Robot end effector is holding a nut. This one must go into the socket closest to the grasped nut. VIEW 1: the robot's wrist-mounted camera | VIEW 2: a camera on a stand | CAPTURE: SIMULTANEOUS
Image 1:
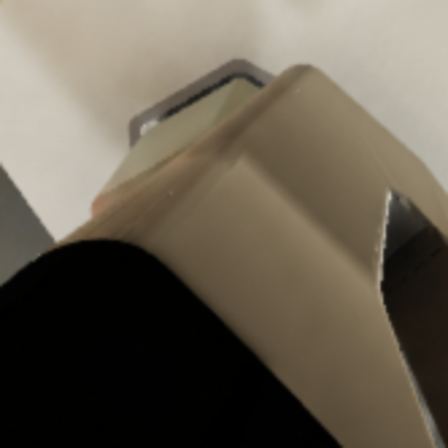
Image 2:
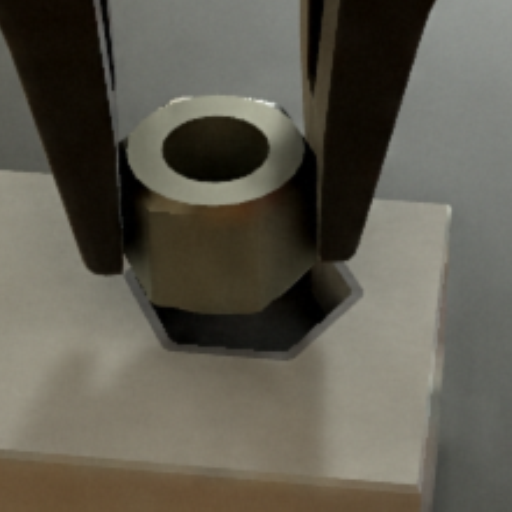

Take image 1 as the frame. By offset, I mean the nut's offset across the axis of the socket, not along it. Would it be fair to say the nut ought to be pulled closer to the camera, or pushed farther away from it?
pushed
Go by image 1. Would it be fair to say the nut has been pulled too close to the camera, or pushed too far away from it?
pulled
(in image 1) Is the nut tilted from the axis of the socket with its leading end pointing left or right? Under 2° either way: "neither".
neither
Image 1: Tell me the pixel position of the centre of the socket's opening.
(247, 186)
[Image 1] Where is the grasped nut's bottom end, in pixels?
(248, 187)
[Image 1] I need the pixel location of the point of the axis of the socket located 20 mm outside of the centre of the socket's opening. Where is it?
(193, 336)
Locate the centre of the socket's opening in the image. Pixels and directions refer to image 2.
(243, 283)
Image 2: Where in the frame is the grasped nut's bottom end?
(219, 256)
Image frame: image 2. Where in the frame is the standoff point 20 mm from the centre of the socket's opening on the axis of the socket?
(241, 119)
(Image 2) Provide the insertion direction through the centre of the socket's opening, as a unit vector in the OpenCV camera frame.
[-0.02, 0.83, 0.56]
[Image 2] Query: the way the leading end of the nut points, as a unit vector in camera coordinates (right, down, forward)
[-0.01, 0.81, 0.58]
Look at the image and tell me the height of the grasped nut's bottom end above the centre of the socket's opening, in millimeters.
4.6
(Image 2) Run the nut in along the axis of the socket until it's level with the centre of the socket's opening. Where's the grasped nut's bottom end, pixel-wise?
(219, 292)
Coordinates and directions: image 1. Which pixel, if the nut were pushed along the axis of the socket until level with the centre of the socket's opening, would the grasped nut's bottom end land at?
(257, 161)
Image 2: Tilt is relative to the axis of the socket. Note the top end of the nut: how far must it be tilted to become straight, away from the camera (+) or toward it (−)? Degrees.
2°
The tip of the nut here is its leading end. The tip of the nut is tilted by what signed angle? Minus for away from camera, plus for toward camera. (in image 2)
-2°
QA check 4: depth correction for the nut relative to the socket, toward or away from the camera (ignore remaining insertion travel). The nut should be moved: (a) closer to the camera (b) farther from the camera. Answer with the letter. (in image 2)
b
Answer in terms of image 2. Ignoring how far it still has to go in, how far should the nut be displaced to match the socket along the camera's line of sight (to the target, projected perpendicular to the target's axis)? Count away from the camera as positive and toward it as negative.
+1.2 mm
